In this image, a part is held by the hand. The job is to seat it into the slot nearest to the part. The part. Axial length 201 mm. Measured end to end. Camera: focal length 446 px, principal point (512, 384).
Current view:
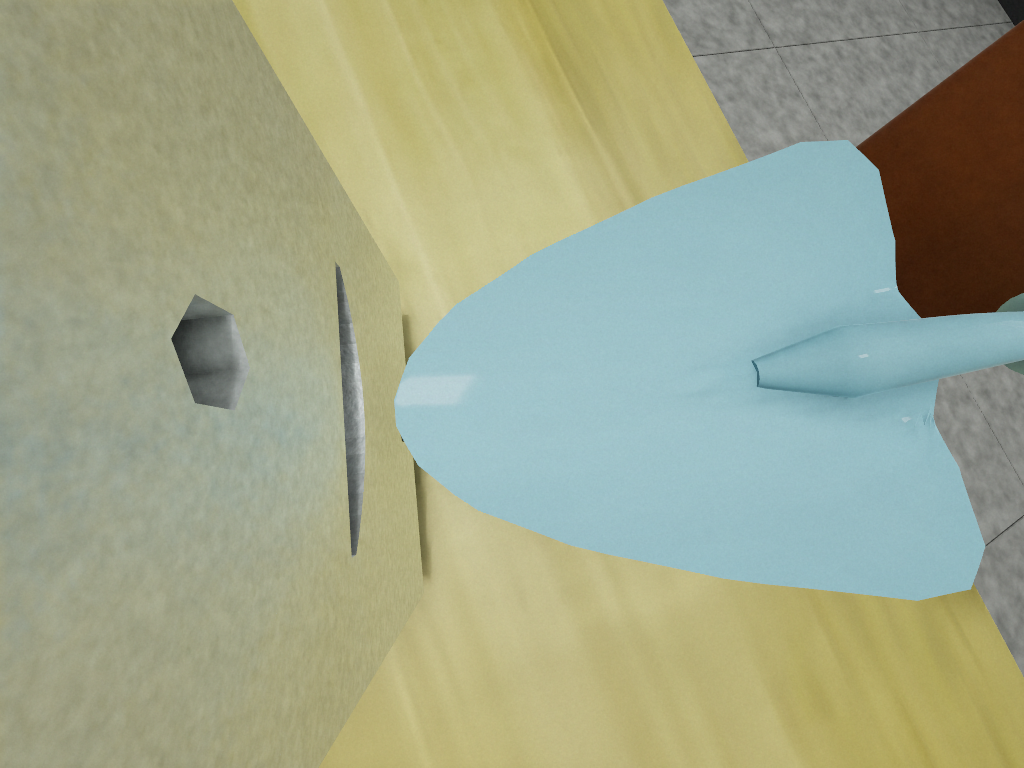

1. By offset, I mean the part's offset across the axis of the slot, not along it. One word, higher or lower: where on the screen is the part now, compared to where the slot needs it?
lower
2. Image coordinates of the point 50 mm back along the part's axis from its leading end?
(689, 378)
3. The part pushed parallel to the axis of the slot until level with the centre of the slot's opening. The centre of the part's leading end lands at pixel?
(350, 418)
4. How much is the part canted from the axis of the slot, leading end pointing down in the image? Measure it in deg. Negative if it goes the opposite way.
0.3
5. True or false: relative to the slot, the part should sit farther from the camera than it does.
True
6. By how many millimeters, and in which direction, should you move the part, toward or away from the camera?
2.6 mm away from the camera
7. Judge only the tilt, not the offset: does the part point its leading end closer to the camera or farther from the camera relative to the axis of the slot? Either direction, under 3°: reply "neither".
neither
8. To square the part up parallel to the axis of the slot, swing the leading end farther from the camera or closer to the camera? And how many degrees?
Farther, 0.2°
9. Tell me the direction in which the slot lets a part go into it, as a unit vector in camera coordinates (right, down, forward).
[-0.99, 0.11, -0.04]
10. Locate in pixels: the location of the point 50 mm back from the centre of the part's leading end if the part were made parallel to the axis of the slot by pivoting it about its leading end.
(689, 379)
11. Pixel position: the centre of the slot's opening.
(354, 405)
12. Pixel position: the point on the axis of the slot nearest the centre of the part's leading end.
(398, 400)
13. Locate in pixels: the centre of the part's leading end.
(396, 413)
